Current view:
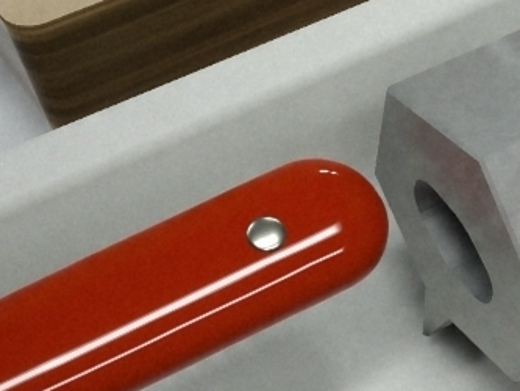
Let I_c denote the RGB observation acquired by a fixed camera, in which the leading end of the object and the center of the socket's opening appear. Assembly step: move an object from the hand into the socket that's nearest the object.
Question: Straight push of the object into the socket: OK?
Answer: Not yet. Shift the object 10.0 mm down in the image and 2.0 mm away from the camera. Then slide it straight in.
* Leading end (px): (378, 197)
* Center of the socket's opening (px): (452, 242)
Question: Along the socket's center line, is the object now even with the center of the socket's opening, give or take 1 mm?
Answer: No
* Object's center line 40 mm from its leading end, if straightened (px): (90, 335)
